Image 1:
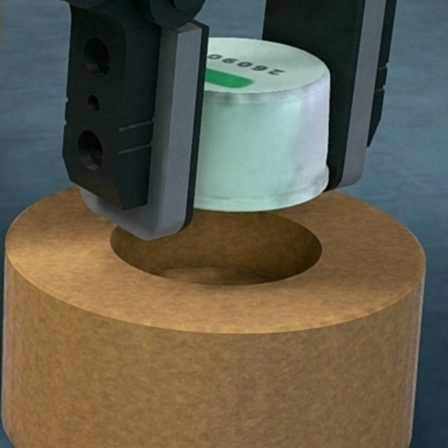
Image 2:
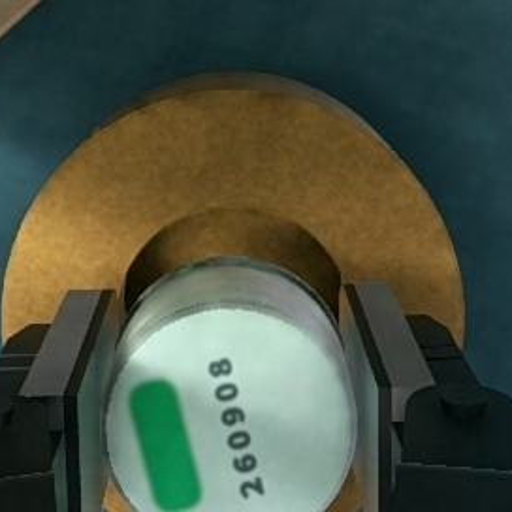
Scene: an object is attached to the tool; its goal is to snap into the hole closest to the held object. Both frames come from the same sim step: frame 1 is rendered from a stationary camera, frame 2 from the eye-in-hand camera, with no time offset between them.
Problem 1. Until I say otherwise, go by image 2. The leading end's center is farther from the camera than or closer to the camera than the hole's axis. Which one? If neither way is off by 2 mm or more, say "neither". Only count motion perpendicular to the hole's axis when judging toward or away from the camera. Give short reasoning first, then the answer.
Image 2: leading end at (229, 371), hole at (233, 321)
Image 1: leading end at (228, 177), hole at (216, 243)
Let g be the gap along the axis, d the offset away from image 2's camera, and s the offset to the right in image 2
s ≈ -0.3 mm
In image 2 it looks 6.9 mm out along the axis: 0.32 g + 0.95 d = 6.9
In image 1 it looks 11.3 mm out along the axis: 0.93 g - 0.29 d + 0.24 s = 11.3
Solving: g = 13.1 mm, d = 2.8 mm
Answer: Farther
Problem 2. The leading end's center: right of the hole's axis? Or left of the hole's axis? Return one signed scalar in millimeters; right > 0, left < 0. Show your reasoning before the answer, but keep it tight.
Leading end at (229, 371), hole at (233, 321)
Gap along the axis ≈ 13.2 mm
Pushed straight in, it lands at (230, 339)
Its miss has a component of 2.2 px left
Scale that way ≈ 6.4 px/mm
Offset = 2.2 / 6.4 = 0.3 mm
Answer: -0.3
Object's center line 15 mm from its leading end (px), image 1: (232, 93)
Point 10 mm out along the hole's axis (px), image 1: (218, 189)
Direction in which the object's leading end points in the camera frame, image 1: [-0.05, 0.94, 0.33]
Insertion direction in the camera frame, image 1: [-0.05, 0.94, 0.34]
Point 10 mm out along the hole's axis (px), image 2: (232, 343)
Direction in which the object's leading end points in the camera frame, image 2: [-0.01, -0.04, 1.00]
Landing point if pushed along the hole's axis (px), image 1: (224, 249)
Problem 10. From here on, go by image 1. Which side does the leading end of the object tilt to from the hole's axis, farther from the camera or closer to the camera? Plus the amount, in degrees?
1° closer
